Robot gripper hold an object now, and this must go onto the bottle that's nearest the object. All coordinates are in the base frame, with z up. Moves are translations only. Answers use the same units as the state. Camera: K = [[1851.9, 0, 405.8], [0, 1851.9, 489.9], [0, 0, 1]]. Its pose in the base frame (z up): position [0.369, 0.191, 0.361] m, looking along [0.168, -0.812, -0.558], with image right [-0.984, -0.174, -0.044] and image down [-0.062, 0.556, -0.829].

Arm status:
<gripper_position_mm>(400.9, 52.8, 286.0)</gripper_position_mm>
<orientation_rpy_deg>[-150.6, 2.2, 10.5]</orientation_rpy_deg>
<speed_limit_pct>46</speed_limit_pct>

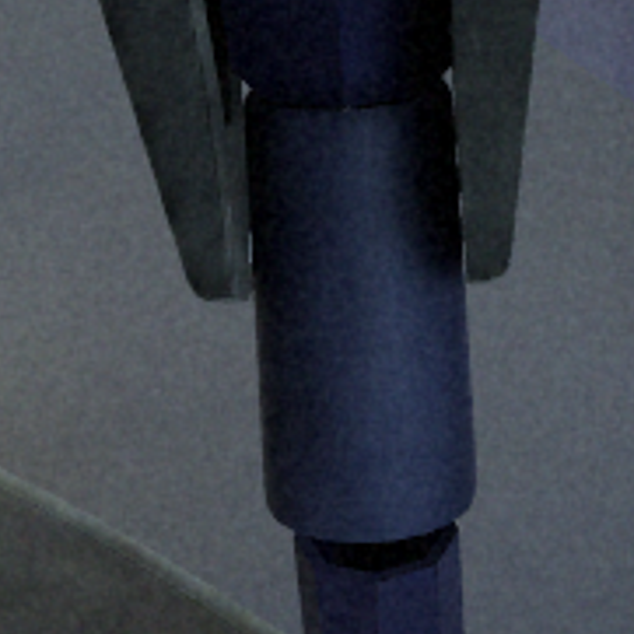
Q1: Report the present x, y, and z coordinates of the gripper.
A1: (400.9, 52.8, 286.0)

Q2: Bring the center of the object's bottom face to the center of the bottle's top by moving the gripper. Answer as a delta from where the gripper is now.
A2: (-0.9, 3.2, -2.2)

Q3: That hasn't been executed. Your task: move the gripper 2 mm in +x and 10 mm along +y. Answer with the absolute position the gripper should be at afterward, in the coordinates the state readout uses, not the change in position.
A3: (402.9, 62.8, 286.0)
